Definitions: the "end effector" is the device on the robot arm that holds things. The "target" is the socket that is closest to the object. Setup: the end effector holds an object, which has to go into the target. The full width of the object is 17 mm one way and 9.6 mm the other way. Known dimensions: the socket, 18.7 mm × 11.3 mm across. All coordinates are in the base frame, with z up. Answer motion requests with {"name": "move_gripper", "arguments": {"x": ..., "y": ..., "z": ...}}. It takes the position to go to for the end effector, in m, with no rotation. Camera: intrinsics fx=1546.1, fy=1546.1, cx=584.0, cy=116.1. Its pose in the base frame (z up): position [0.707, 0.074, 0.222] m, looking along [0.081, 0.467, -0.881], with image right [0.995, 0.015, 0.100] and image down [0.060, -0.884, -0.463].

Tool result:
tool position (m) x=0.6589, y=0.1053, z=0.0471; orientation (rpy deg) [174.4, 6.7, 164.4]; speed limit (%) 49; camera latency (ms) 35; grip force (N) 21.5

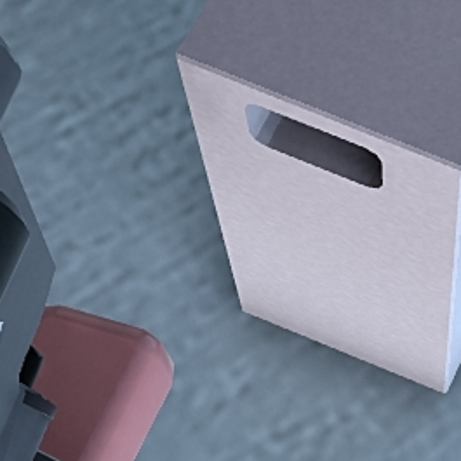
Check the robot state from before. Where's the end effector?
x=0.6589, y=0.1053, z=0.0471

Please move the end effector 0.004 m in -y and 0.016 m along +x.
{"name": "move_gripper", "arguments": {"x": 0.6749, "y": 0.1013, "z": 0.0471}}

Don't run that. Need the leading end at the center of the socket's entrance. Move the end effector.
{"name": "move_gripper", "arguments": {"x": 0.6796, "y": 0.1310, "z": 0.0456}}

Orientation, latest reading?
[174.4, 6.7, 164.4]
